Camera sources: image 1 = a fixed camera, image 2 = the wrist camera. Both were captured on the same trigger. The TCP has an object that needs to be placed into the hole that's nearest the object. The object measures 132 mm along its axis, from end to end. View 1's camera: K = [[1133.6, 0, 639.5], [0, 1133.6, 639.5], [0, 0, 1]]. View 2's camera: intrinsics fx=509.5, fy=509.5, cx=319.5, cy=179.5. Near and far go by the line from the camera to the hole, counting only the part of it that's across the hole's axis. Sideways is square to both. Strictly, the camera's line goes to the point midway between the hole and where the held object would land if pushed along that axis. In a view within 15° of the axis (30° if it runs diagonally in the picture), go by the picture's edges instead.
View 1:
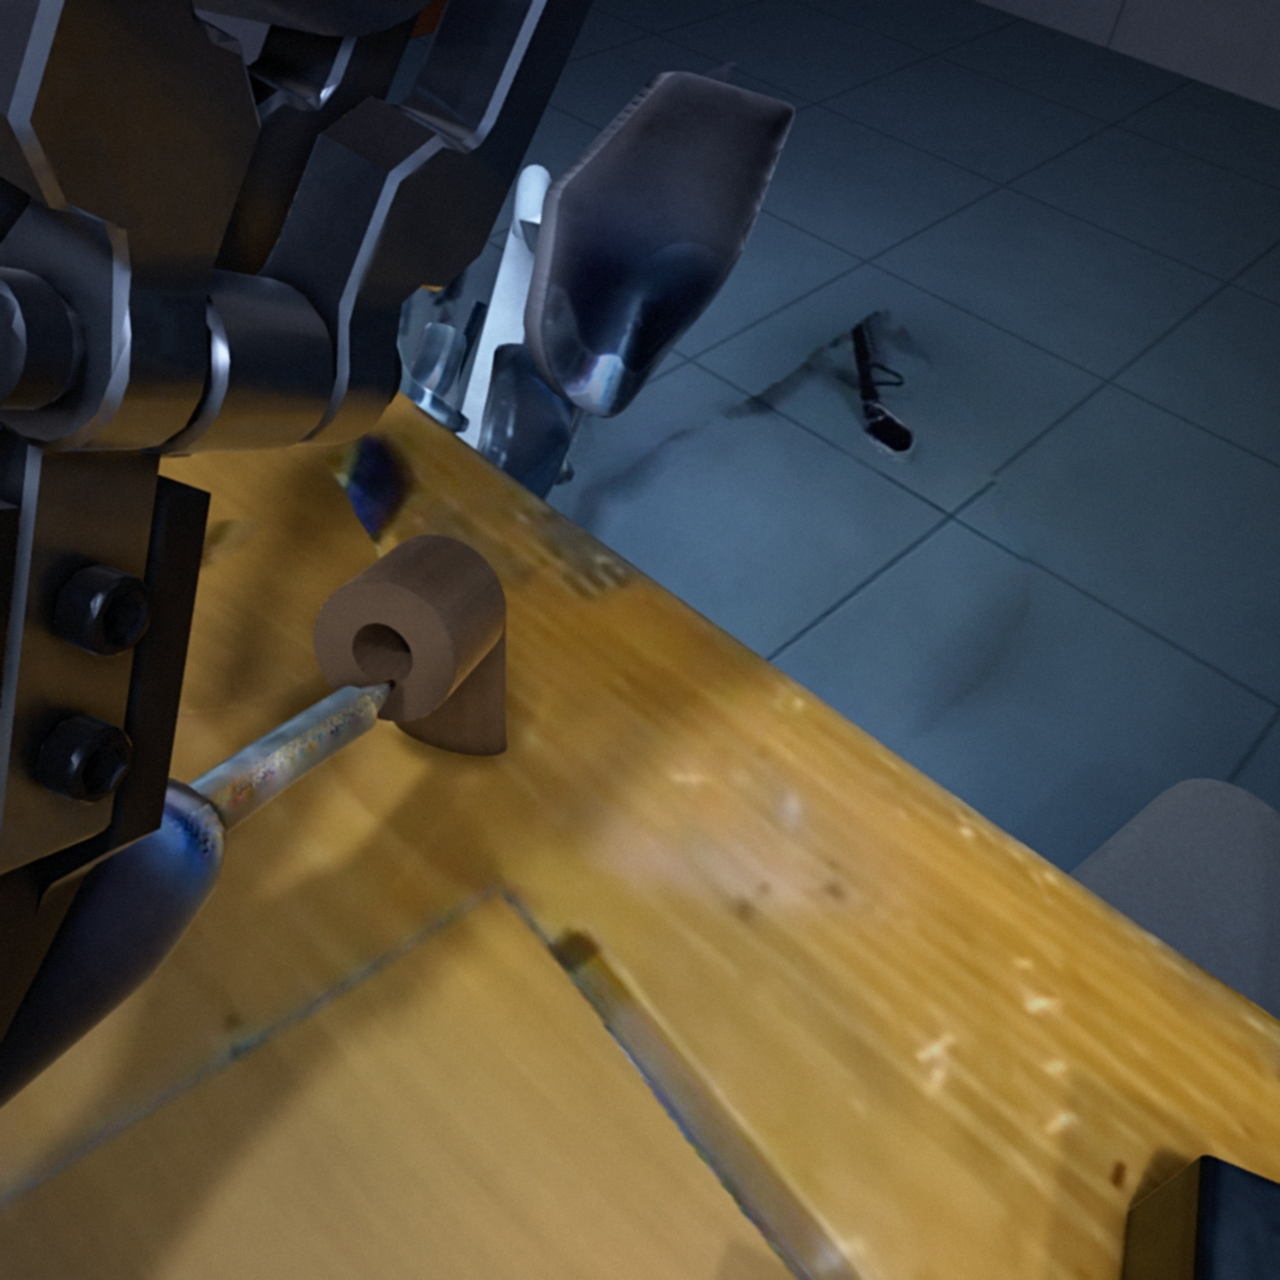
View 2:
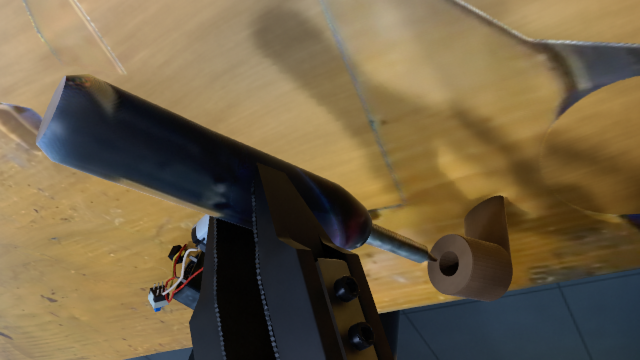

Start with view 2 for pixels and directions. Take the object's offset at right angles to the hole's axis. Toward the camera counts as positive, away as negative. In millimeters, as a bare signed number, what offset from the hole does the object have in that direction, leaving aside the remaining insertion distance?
-3.9

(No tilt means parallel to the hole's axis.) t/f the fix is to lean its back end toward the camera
false

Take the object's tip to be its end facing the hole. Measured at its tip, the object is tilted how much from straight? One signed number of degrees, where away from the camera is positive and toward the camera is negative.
+5°

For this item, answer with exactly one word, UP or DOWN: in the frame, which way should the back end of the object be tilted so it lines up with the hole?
DOWN

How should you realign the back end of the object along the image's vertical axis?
Tilt it down
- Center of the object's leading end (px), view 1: x=393, y=682
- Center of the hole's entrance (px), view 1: x=382, y=654
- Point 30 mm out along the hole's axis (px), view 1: x=269, y=756
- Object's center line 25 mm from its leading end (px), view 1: x=279, y=768
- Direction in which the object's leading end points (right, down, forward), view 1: [0.37, -0.39, 0.84]
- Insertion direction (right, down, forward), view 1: [0.24, -0.39, 0.89]
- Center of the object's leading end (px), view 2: x=436, y=260
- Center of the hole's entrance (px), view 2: x=448, y=263
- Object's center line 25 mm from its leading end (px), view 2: x=389, y=241
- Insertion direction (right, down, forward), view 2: [0.83, 0.23, 0.50]
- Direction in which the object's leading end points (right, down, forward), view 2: [0.76, 0.34, 0.55]
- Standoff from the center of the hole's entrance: 2.2 mm
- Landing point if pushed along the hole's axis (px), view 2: x=441, y=261
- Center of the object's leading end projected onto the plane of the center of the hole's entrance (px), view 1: x=400, y=675
